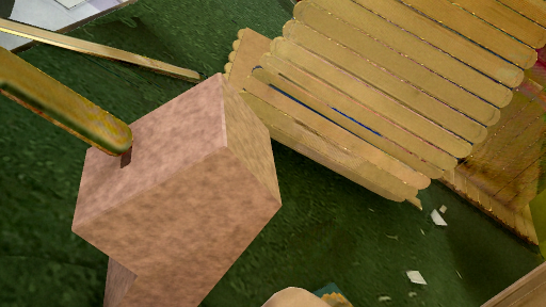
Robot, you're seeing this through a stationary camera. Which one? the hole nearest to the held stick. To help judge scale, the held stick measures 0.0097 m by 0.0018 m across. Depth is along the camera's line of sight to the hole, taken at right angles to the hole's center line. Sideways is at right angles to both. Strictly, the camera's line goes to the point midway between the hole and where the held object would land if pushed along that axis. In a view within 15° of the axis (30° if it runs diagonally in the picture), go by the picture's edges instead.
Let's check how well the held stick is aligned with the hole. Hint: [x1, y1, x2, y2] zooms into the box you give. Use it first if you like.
[0, 40, 200, 240]
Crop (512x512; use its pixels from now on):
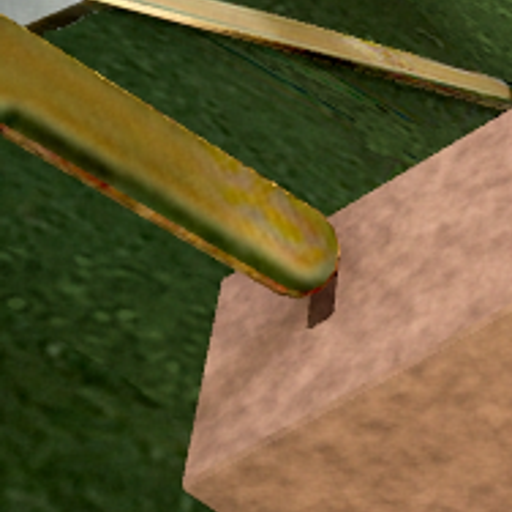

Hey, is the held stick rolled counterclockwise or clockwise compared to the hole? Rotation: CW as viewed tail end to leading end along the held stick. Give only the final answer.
clockwise

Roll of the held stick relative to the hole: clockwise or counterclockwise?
clockwise

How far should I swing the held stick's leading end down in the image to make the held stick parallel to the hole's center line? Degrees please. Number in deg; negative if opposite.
10

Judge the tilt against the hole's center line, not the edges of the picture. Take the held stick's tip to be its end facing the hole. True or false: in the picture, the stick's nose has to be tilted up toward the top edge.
False

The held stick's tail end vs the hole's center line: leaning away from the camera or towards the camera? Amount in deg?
away, 8°
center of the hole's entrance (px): (323,285)
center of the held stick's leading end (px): (333,272)
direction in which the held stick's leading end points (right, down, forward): [0.69, 0.49, 0.54]
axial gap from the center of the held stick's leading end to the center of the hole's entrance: 0.3 mm
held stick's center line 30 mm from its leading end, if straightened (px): (105,68)
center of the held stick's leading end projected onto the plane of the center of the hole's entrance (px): (336,274)
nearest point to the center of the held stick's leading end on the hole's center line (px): (321,283)
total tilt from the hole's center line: 13°
